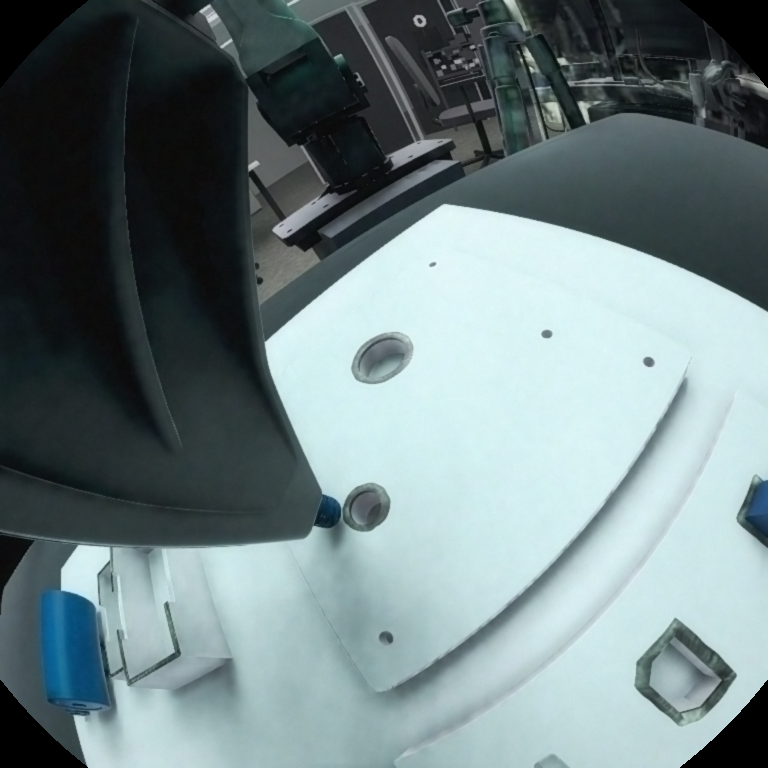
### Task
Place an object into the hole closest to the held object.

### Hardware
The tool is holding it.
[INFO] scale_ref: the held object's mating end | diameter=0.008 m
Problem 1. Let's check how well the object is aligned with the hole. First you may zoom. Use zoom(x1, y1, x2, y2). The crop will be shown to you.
zoom(250, 420, 410, 580)
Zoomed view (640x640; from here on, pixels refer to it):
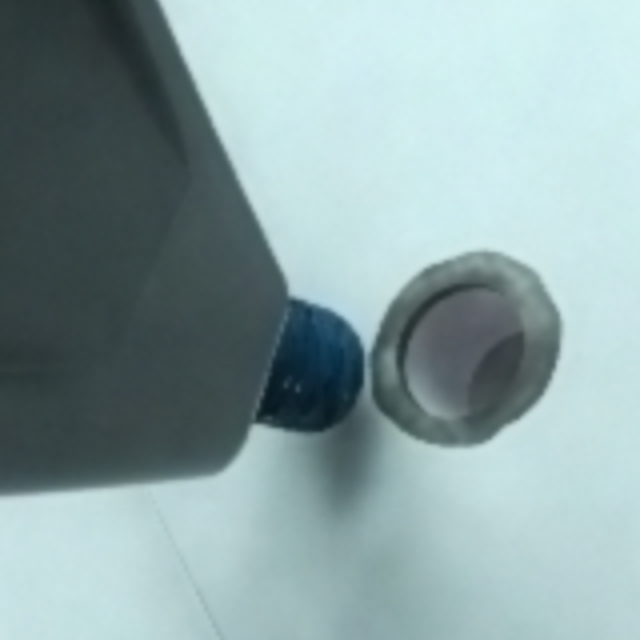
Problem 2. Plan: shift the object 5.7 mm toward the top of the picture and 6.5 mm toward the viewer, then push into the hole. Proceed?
Not yet. Swing the object's tail end 7° toward the top of the picture and 6° away from the viewer, pivoting on its leading end. Then make that move, and push it straight in.
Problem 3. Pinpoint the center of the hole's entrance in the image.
[459, 349]
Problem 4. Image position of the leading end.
[315, 371]
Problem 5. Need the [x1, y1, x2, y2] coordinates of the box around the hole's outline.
[396, 282, 524, 418]
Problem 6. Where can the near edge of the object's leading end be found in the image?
[364, 399]
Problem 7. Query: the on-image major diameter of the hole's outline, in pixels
141
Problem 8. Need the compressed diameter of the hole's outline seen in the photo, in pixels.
121
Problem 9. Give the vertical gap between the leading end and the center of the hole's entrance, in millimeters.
3.1
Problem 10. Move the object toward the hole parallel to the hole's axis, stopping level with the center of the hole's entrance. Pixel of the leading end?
[341, 384]
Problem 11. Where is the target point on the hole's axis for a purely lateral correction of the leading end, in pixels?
[435, 335]
